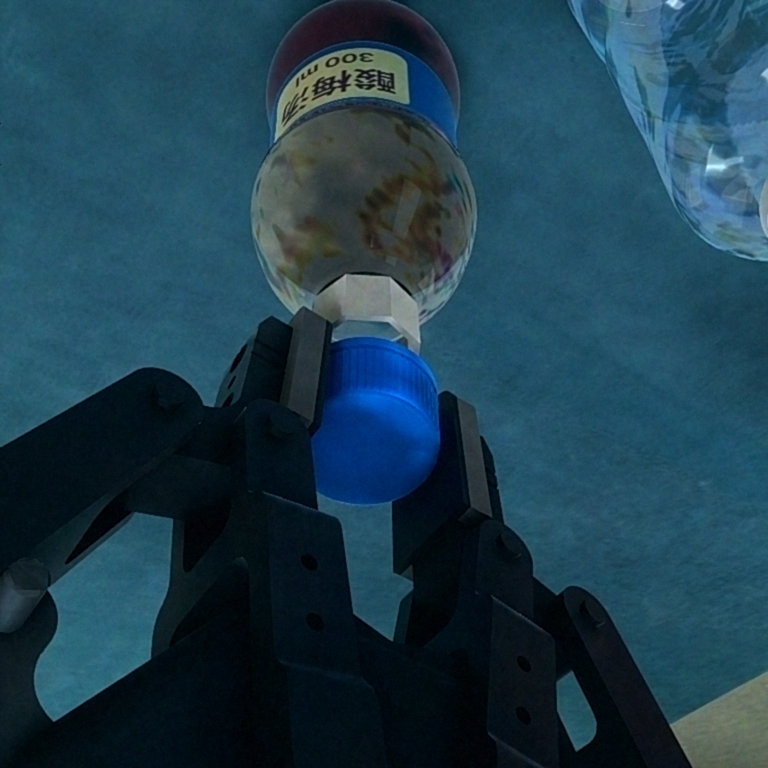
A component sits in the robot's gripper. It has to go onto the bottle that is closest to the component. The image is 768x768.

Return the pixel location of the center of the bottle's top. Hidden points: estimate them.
[364, 358]
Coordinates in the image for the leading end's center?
[364, 397]
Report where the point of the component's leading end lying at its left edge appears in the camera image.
[291, 397]
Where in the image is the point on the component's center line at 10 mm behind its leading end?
[364, 427]
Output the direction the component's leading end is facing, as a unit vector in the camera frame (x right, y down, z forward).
[-0.01, -0.58, 0.82]
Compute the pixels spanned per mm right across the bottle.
4.6
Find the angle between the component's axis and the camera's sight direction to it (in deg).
36
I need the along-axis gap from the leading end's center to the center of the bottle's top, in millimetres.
11.0
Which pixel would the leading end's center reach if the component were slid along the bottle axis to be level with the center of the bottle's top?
[364, 363]
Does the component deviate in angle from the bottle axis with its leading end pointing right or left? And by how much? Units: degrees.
1 degree right
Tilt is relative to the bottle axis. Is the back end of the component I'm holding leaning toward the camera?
Yes.
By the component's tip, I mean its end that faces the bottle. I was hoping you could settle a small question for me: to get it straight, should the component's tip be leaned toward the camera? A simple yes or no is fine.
Yes
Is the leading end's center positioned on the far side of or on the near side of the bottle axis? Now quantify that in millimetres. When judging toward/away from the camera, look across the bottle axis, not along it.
1.6 mm to the far side
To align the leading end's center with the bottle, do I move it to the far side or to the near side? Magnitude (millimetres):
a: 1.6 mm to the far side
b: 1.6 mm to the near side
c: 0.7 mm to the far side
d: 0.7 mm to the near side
b
